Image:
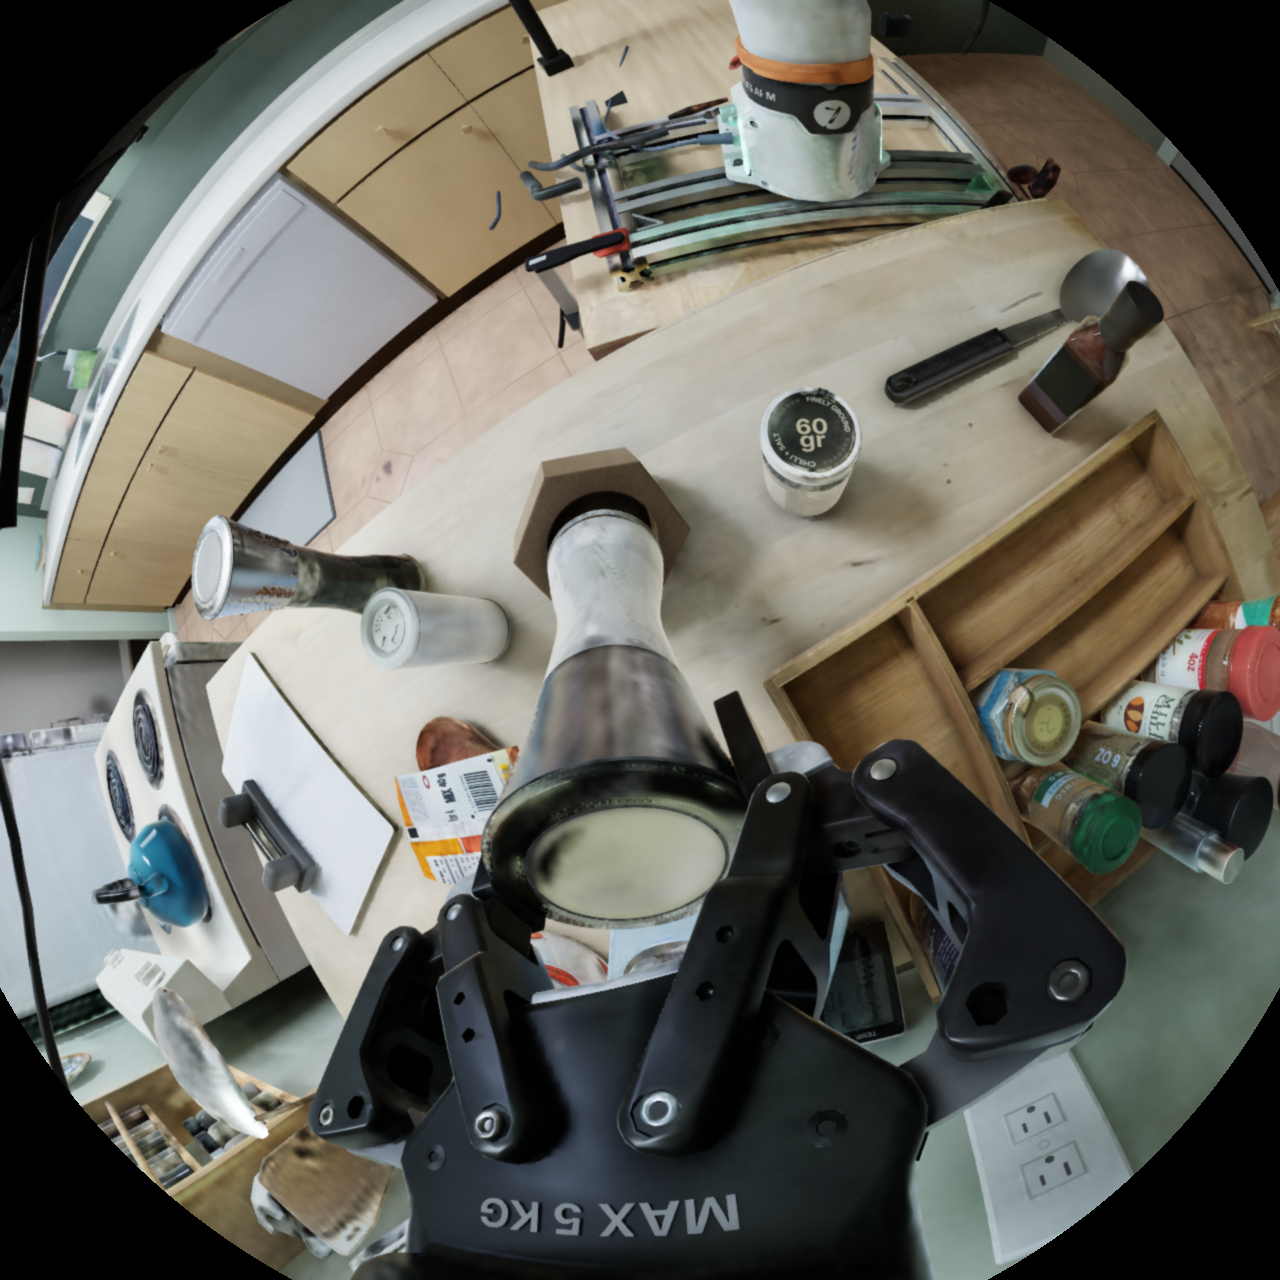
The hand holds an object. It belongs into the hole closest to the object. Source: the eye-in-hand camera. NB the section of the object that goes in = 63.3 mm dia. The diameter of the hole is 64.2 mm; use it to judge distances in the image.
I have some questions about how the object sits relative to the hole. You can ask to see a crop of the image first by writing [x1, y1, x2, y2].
[340, 270, 990, 920]
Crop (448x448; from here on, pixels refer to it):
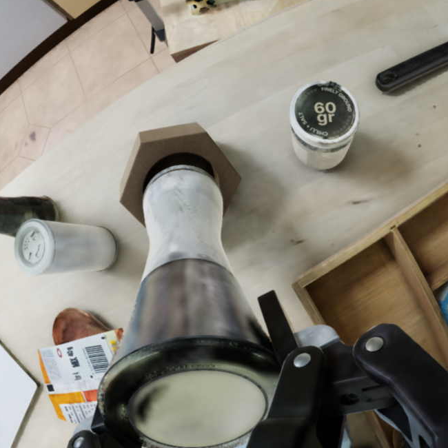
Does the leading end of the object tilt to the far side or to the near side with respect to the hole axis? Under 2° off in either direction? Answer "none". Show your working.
If it were straight, the object would be seen about 26° from end-on
It's seen about 20° from end-on
Its back end leans 26 - 20 = 6° to the near side, so its leading end points to the far side
Final answer: far side
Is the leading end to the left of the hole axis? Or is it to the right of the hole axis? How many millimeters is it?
left, 3.4 mm
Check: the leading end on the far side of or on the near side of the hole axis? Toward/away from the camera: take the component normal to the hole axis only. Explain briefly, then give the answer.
Leading end at (182, 203), hole at (181, 189)
Gap along the axis ≈ 16.6 mm
Pushed straight in, it lands at (179, 195)
Its miss has a component of 4.8 px to the far side
Scale that way ≈ 1.1 px/mm
Offset = 4.8 / 1.1 = 4.4 mm
Final answer: far side
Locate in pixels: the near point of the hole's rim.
(167, 155)
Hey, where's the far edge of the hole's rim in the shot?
(194, 221)
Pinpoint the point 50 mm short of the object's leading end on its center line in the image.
(184, 230)
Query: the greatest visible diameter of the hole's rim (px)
78 px
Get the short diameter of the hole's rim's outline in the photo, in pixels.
70 px
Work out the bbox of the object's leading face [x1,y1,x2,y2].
[142, 164, 222, 239]
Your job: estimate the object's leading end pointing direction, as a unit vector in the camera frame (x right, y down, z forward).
[-0.08, -0.48, 0.87]
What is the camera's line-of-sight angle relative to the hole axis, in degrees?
23°
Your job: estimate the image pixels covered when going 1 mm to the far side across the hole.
1.1
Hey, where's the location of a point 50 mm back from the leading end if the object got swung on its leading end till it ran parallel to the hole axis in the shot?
(194, 234)
